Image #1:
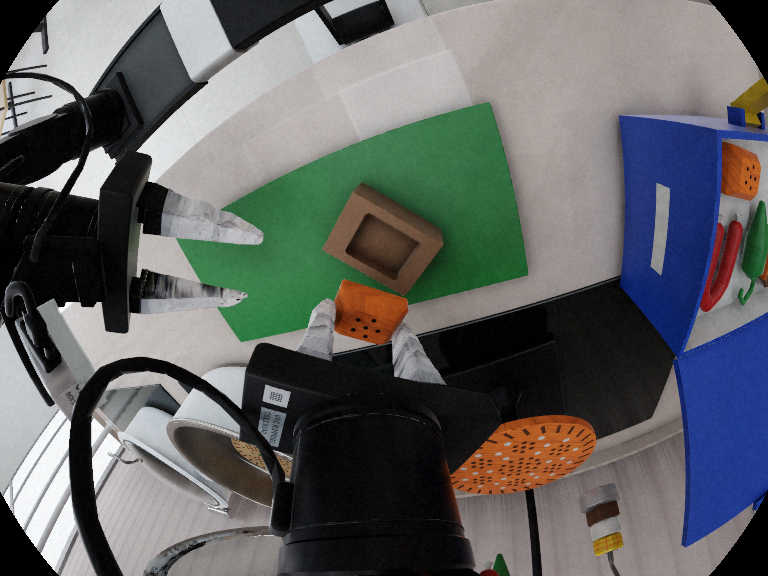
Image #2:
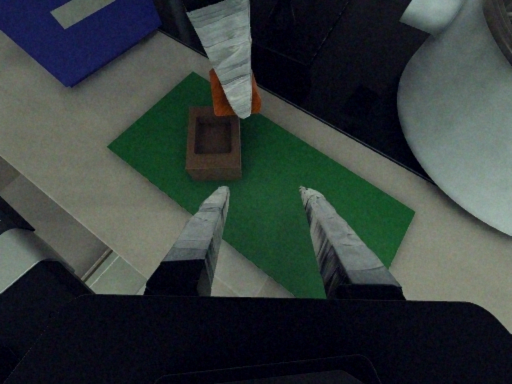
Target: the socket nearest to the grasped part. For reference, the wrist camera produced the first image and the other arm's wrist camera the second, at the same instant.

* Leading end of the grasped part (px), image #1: [367, 306]
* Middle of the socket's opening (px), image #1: [382, 248]
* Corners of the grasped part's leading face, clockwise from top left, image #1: [343, 277], [407, 297], [387, 331], [328, 315]
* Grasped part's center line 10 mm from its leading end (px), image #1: [366, 317]
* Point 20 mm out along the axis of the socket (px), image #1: [378, 260]
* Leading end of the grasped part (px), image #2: [234, 98]
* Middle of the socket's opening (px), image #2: [213, 134]
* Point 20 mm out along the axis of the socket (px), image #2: [208, 121]
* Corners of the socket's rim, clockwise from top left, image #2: [195, 116], [231, 115], [231, 153], [194, 154]
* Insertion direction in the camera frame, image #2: [-0.03, 0.29, 0.96]
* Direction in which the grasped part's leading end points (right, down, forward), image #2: [-0.07, 0.45, 0.89]
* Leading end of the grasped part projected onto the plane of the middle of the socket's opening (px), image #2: [237, 126]
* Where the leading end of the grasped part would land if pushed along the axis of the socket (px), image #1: [375, 278]
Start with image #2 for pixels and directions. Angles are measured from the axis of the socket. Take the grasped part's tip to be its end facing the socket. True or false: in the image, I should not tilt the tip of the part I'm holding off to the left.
True
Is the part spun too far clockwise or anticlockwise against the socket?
anticlockwise
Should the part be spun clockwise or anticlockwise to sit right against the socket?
clockwise
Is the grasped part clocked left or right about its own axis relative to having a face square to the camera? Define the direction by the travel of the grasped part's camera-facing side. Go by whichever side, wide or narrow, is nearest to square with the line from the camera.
Right
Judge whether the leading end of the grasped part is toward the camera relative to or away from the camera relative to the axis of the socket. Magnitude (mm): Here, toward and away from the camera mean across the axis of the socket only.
4 mm away
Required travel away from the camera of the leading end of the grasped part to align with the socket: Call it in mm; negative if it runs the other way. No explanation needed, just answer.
-4
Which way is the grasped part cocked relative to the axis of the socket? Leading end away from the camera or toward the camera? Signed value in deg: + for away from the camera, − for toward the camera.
-9
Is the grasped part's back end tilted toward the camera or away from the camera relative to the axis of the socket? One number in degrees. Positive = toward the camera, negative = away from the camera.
-9
